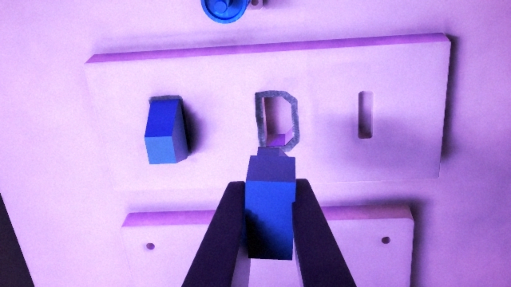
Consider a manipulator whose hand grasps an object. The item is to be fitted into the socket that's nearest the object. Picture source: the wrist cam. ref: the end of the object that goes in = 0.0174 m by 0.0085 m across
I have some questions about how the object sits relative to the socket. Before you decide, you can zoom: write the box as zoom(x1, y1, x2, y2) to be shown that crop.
zoom(180, 70, 390, 280)
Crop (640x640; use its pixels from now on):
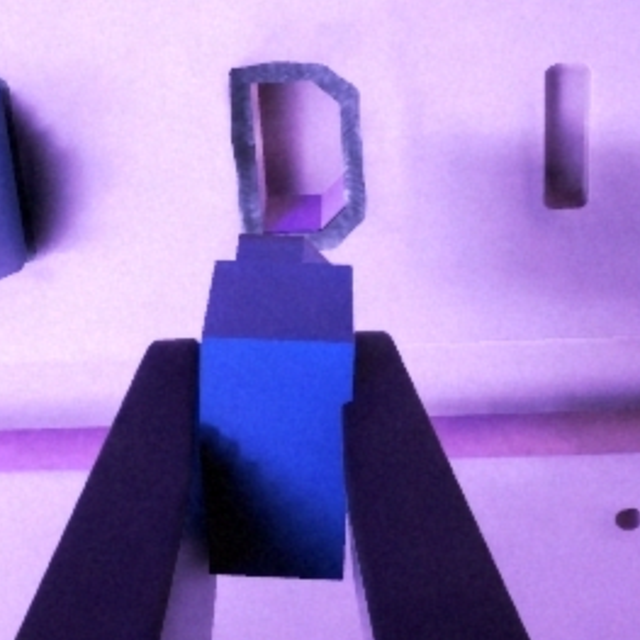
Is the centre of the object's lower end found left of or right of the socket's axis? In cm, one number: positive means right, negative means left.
-0.04
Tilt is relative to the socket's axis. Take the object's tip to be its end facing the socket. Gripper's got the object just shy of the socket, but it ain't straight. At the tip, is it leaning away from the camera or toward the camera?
Away
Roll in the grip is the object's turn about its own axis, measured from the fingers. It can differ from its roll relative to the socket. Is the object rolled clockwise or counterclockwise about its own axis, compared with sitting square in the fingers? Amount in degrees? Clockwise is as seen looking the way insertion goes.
Clockwise, 5°
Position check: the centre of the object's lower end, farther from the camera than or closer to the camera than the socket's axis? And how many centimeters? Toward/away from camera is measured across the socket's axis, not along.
Farther, 0.03 cm
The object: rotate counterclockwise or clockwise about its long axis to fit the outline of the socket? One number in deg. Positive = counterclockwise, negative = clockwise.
5
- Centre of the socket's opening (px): (299, 159)
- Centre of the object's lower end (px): (284, 323)
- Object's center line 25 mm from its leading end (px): (274, 459)
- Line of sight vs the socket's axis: 26°
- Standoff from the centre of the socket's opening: 3.43 cm
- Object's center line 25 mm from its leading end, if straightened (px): (272, 492)
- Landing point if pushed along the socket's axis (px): (295, 161)
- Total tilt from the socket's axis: 7°
